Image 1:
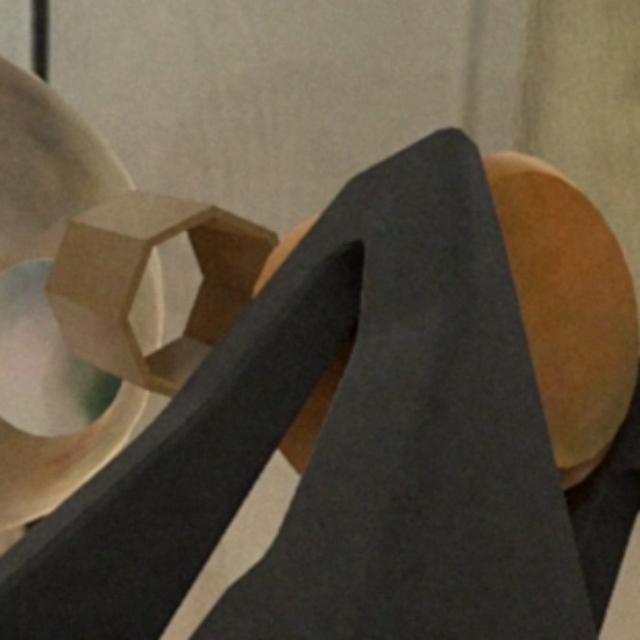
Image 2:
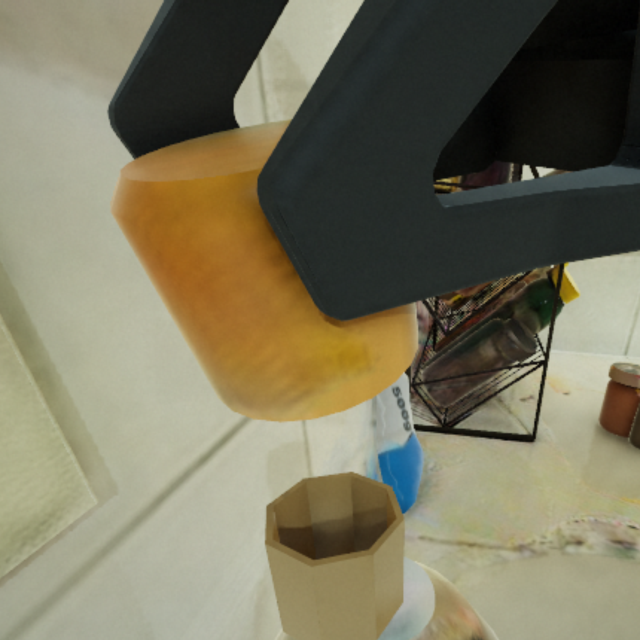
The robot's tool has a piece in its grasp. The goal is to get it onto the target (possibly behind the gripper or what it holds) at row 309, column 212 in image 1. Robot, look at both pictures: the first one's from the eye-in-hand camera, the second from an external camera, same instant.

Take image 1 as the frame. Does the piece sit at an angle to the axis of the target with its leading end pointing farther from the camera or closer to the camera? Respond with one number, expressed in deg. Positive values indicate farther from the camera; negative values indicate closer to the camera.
-1
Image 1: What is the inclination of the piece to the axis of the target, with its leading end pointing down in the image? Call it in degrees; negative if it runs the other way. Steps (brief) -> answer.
Leading end at (363, 356)
20 mm back along its center line: (493, 337)
If it were straight, that would be at (479, 393)
The difference has a component of 57.7 px up in the image
At about 9.83 px/mm, that's 57.7 / 9.83 = 5.9 mm
Its rear end leans asin(5.9 / 20) = 17° that way, so its leading end points down in the image
=> 17
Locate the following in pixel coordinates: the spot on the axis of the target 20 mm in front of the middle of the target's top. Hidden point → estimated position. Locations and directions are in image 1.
(292, 335)
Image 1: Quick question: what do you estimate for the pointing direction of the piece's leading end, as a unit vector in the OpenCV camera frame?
[-0.63, 0.08, 0.78]
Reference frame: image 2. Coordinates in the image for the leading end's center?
(317, 349)
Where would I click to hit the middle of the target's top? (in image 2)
(334, 512)
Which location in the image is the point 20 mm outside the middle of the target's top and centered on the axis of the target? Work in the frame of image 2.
(326, 426)
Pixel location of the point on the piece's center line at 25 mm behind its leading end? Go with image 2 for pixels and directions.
(259, 176)
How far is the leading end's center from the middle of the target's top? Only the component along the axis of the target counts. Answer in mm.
34.4 mm
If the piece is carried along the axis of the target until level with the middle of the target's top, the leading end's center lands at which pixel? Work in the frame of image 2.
(332, 512)
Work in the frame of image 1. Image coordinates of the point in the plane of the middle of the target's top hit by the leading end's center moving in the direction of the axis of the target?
(214, 308)
